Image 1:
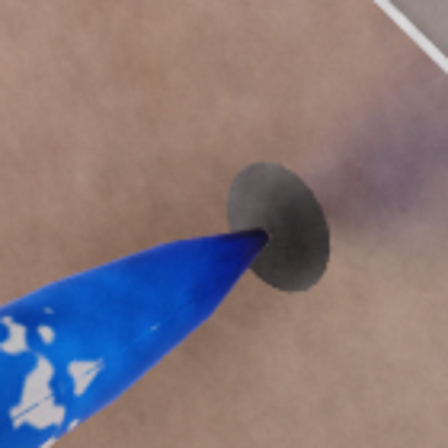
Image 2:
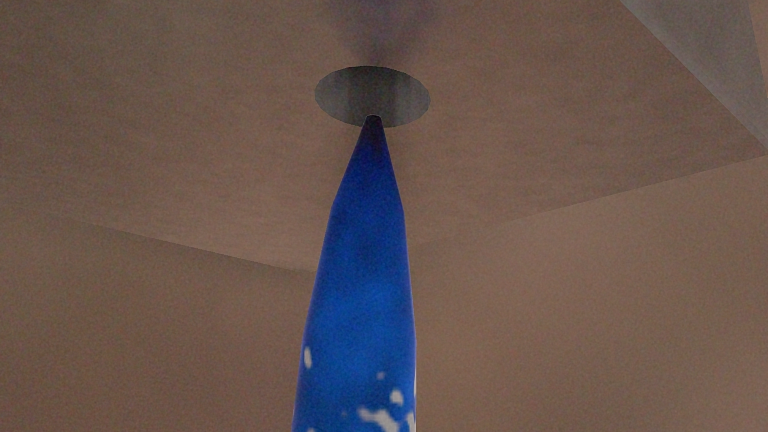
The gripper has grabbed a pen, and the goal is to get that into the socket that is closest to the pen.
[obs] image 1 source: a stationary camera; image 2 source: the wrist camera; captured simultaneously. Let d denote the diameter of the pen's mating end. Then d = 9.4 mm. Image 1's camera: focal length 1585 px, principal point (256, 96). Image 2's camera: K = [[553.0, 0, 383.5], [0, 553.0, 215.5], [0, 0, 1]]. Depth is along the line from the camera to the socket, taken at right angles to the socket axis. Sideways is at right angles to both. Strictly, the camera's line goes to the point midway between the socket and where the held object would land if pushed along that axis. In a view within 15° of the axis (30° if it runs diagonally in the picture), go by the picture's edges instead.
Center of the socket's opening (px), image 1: (277, 227)
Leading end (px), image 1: (263, 235)
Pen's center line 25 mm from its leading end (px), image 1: (45, 362)
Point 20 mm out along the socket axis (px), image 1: (108, 308)
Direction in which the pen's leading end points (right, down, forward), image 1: [0.66, -0.32, 0.68]
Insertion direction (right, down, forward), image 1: [0.67, -0.26, 0.70]
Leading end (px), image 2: (373, 117)
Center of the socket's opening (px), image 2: (372, 100)
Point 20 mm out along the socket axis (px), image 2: (359, 290)
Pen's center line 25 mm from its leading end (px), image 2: (356, 371)
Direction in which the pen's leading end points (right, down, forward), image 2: [0.06, -0.96, 0.27]
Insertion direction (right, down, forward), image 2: [0.05, -0.94, 0.33]
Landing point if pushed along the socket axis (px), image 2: (374, 100)
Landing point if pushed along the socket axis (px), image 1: (279, 227)
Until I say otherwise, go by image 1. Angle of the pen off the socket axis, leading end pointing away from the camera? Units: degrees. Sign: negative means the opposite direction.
-1.8
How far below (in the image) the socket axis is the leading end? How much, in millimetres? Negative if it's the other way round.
0.1
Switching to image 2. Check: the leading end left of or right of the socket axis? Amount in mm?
Right, 0.2 mm
